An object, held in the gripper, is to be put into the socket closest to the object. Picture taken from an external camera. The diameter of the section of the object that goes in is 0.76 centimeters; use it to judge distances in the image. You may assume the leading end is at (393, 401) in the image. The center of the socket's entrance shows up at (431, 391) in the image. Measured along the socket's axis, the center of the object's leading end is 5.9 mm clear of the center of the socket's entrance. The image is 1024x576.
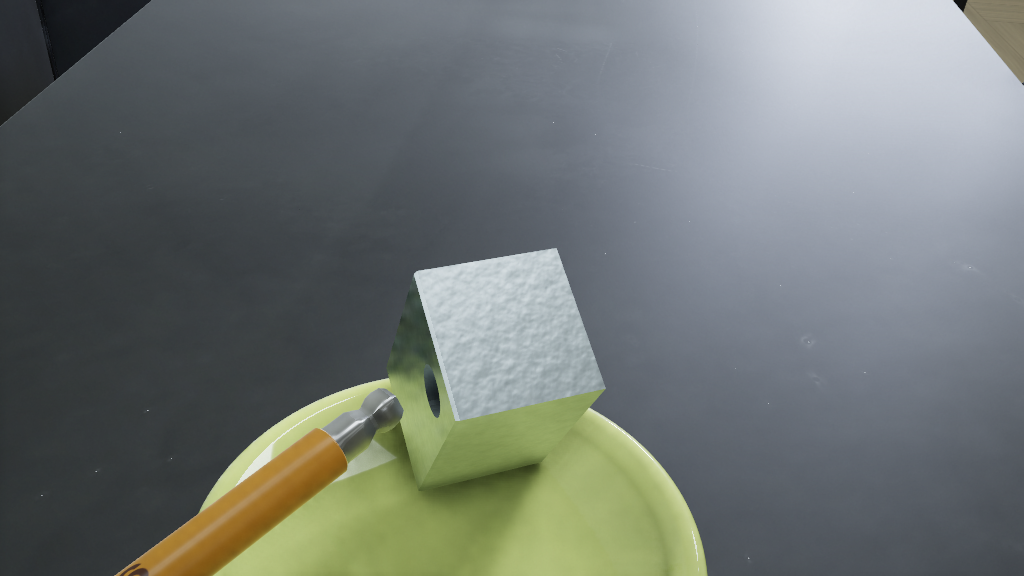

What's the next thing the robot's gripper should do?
Tilt the object's tail end 24° toward the top of the picture and 13° to the far side, pivoting on its leading end. Then guide it straight in.

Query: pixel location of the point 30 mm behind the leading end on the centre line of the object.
(221, 531)

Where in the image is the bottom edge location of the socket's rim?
(437, 418)

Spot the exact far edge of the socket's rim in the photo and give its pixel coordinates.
(426, 392)

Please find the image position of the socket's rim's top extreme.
(426, 364)

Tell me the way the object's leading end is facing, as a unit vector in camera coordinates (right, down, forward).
[0.69, -0.51, 0.51]

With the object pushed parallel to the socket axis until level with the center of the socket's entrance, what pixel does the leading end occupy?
(431, 393)
